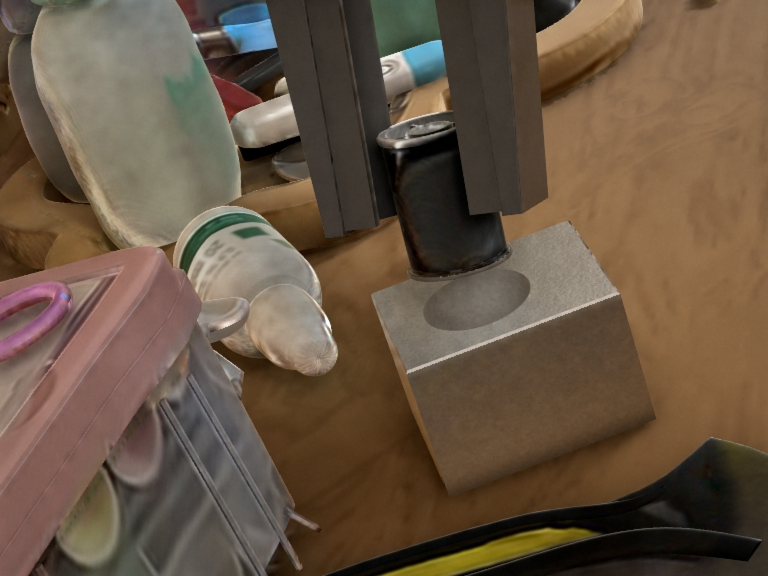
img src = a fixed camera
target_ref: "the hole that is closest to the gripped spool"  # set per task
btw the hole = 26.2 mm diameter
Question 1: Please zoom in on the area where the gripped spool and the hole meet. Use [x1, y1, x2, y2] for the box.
[290, 130, 600, 440]
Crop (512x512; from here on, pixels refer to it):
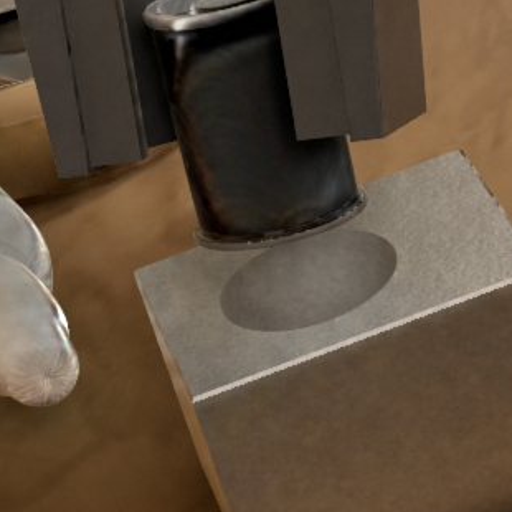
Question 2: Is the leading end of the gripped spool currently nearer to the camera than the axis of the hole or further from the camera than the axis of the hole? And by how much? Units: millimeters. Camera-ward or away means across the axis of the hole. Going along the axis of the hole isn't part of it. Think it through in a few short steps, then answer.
Bottom at (281, 218), hole at (308, 279)
Gap along the axis ≈ 10.8 mm
Pushed straight in, it lands at (302, 282)
Its miss has a component of 1.3 px nearer to the camera
Scale that way ≈ 3.39 px/mm
Offset = 1.3 / 3.39 = 0.4 mm
So: nearer, 0.4 mm
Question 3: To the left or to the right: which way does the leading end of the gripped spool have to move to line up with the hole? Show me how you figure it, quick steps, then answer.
Bottom at (281, 218), hole at (308, 279)
Gap along the axis ≈ 10.8 mm
Pushed straight in, it lands at (302, 282)
Its miss has a component of 6.5 px to the left
Scale that way ≈ 7.03 px/mm
Offset = 6.5 / 7.03 = 0.9 mm
So: right
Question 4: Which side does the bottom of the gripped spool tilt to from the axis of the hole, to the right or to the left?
left
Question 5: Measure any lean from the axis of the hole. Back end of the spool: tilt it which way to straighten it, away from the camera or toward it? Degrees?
Toward the camera, 12°
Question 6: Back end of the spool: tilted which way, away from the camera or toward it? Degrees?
Away from the camera, 12°
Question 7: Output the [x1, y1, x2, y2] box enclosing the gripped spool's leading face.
[194, 187, 368, 251]
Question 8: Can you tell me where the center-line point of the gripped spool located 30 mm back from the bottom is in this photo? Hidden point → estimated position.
(233, 16)
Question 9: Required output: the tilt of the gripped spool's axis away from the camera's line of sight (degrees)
74°
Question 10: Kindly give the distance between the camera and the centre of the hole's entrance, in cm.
50.3 cm
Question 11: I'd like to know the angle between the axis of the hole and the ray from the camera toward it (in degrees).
61°
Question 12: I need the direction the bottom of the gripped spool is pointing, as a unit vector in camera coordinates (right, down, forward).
[0.23, 0.93, 0.28]
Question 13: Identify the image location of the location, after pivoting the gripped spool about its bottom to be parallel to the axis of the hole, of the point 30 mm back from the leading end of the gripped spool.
(221, 34)
